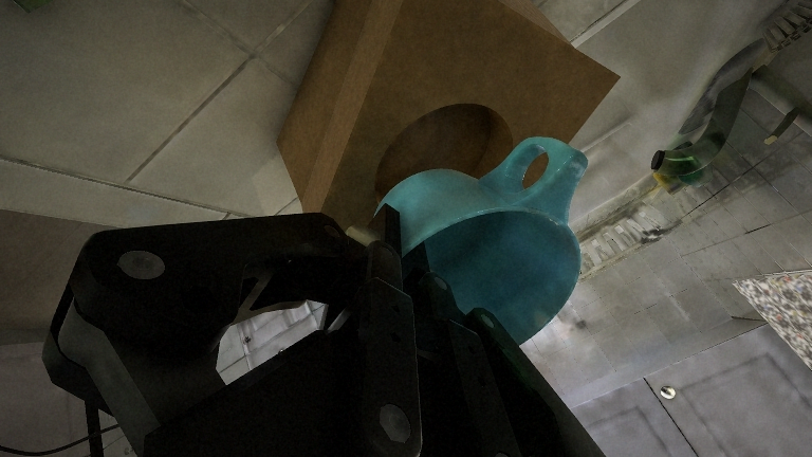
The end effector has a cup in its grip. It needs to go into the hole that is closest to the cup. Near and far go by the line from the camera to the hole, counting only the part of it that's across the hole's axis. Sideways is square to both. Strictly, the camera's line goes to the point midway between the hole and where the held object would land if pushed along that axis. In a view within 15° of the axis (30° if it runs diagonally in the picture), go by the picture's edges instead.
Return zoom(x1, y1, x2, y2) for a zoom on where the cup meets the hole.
zoom(220, 30, 630, 440)
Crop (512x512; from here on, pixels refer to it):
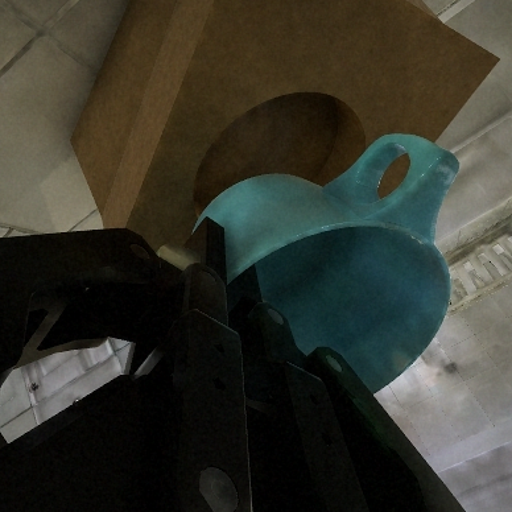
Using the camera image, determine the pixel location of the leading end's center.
[262, 238]
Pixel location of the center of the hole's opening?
[282, 180]
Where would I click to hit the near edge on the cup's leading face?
[227, 186]
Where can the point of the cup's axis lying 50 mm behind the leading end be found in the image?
[303, 316]
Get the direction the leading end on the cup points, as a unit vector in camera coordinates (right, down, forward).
[-0.25, -0.59, 0.77]
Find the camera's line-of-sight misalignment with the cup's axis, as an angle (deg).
40 degrees
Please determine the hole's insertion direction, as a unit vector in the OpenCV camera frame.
[-0.32, -0.68, 0.66]
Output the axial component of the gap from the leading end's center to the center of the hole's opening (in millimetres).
9 mm
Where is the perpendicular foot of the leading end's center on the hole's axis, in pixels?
[291, 193]
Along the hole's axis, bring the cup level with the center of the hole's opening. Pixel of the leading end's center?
[255, 225]
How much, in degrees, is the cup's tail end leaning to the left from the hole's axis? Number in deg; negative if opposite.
0
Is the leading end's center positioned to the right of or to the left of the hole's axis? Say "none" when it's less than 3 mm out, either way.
left
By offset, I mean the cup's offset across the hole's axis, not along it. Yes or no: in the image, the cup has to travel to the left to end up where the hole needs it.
No
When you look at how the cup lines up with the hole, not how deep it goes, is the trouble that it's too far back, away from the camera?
Yes
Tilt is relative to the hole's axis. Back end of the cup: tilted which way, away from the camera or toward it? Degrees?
Toward the camera, 9°
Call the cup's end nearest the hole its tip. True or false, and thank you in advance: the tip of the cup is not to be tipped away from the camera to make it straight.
True
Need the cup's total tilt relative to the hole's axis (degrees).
9 degrees
